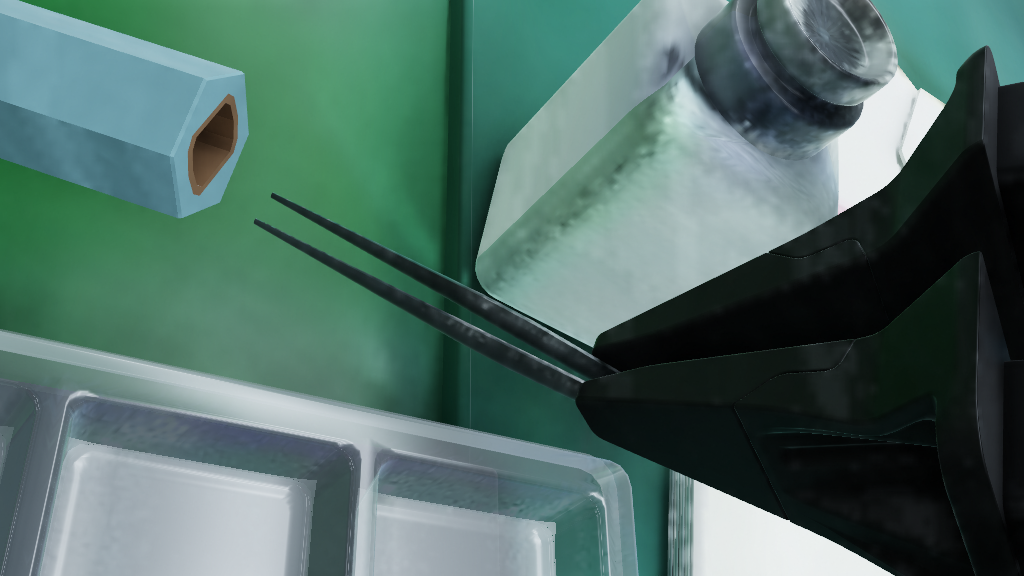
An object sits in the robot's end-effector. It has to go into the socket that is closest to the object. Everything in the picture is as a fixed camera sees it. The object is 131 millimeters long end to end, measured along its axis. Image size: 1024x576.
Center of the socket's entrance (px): [213, 144]
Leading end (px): [263, 207]
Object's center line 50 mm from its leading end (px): [519, 344]
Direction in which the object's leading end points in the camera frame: [-0.88, -0.47, -0.08]
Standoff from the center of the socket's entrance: 10.7 mm
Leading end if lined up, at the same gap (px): [271, 163]
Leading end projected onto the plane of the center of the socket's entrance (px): [206, 188]
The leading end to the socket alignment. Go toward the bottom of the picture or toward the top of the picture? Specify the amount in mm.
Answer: Up, 7.5 mm
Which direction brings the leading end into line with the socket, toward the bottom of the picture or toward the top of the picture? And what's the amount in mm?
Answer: Up, 7.5 mm
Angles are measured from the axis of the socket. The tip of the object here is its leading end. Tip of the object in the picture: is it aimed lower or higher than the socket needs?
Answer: higher
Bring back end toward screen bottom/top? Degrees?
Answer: Toward screen top, 10°
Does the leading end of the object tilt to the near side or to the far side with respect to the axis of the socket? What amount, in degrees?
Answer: Near side, 11 deg
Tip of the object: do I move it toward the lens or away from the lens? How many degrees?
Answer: Away from the lens, 11°
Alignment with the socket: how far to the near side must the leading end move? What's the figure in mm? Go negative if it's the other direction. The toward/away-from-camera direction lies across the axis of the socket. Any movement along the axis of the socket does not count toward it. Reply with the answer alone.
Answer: +2.8
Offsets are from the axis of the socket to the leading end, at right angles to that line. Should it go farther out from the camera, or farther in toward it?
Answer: Farther in toward the camera, 2.8 mm.
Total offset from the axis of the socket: 8.0 mm
